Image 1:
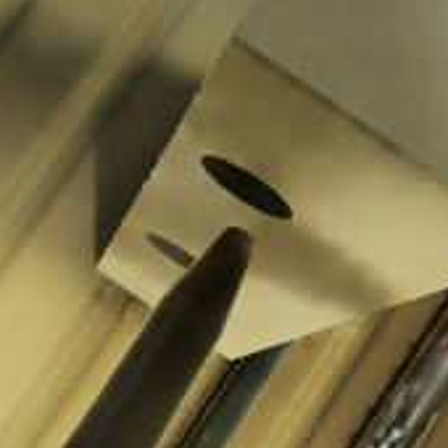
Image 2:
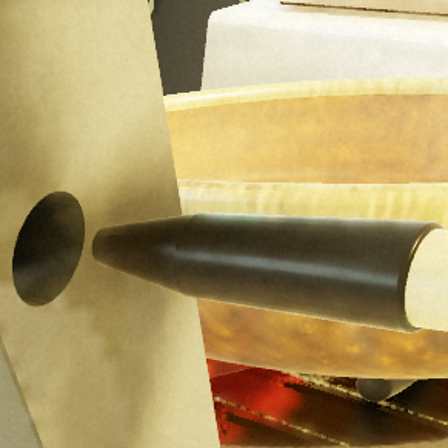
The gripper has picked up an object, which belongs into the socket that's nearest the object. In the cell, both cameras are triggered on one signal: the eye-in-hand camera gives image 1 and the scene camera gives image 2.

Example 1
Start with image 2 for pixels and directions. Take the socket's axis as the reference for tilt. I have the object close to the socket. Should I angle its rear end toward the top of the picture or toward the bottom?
Bottom
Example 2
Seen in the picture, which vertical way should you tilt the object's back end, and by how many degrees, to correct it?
Down, 7°
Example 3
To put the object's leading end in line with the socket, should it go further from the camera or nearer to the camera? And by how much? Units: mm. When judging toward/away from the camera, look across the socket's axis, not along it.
Nearer, 2.0 mm
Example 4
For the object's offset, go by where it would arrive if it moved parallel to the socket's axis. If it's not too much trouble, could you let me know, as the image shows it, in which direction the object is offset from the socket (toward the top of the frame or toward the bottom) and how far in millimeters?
Toward the top of the frame, 1.9 mm
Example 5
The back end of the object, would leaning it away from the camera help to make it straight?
Yes
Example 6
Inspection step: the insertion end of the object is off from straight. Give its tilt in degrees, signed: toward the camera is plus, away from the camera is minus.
-7°
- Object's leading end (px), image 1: (242, 235)
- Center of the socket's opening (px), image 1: (246, 187)
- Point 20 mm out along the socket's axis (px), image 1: (155, 325)
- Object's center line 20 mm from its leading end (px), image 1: (156, 372)
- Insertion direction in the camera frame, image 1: [0.55, -0.81, 0.20]
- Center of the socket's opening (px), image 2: (49, 250)
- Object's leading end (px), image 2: (101, 245)
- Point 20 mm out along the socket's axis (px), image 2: (211, 294)
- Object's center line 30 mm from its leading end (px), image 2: (379, 273)
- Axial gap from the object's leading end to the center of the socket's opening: 5.1 mm
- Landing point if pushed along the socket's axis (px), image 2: (64, 235)
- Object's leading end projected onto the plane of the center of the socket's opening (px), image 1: (264, 200)
